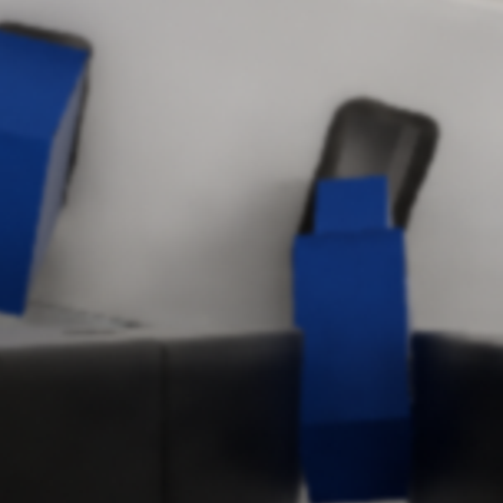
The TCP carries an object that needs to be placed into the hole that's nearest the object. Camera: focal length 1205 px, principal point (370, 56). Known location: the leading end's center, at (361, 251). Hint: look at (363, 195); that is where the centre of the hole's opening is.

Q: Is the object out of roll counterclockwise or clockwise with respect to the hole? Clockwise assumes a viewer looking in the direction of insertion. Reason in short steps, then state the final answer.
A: Across its leading end, its midline runs from (328, 254) to (395, 249)
Matched to the hole, that would run from (329, 244) to (394, 259)
So it's rolled about 21° counterclockwise
Answer: counterclockwise
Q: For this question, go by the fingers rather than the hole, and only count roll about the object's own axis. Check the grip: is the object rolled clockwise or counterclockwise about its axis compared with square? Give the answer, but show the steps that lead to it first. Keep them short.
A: Across its leading end, its midline runs from (328, 254) to (395, 249)
Square in the fingers, that would run from (327, 251) to (395, 252)
So it's rolled about 8° counterclockwise
Answer: counterclockwise
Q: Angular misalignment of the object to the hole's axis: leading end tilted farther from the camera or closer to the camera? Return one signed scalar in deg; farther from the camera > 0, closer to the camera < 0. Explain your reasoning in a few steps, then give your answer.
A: If it were straight, the object would be seen about 39° from end-on
It's seen about 40° from end-on
Its rear end leans 40 - 39 = 1° farther from the camera, so its leading end points closer to the camera
Answer: -1
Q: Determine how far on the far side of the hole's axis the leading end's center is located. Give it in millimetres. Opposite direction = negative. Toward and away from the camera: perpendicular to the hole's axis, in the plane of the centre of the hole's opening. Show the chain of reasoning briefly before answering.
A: Leading end at (361, 251), hole at (363, 195)
Gap along the axis ≈ 8.7 mm
Pushed straight in, it lands at (362, 199)
Its miss has a component of 4.3 px farther from the camera
Scale that way ≈ 7.63 px/mm
Offset = 4.3 / 7.63 = 0.6 mm
Answer: 0.6
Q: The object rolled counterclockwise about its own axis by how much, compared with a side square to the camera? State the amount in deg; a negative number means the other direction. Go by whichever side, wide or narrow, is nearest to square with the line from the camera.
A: 7
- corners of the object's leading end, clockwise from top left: (316, 180), (386, 175), (403, 318), (338, 322)
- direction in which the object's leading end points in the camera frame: [0.00, -0.51, 0.86]
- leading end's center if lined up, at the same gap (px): (363, 247)
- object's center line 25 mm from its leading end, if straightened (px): (360, 444)
